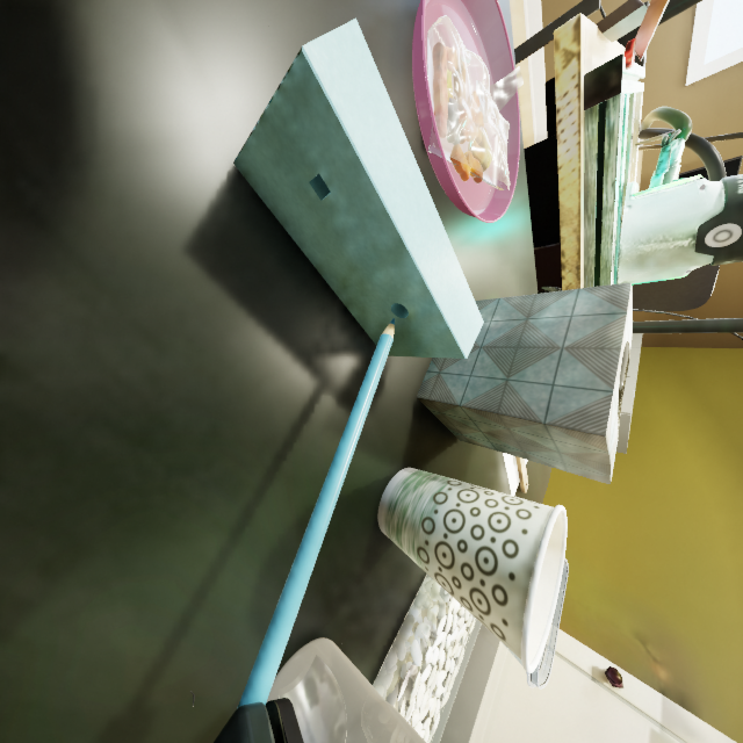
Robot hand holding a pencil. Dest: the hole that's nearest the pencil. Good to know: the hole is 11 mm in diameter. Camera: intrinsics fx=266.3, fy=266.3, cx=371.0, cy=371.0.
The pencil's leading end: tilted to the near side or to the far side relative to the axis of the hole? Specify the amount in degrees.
8° to the far side
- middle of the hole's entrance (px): [399, 310]
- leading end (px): [394, 318]
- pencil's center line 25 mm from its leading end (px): [380, 354]
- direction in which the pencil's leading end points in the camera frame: [0.30, -0.81, 0.50]
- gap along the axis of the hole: 6.1 mm
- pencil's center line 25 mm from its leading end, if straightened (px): [371, 352]
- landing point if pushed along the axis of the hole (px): [399, 310]
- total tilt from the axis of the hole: 13°
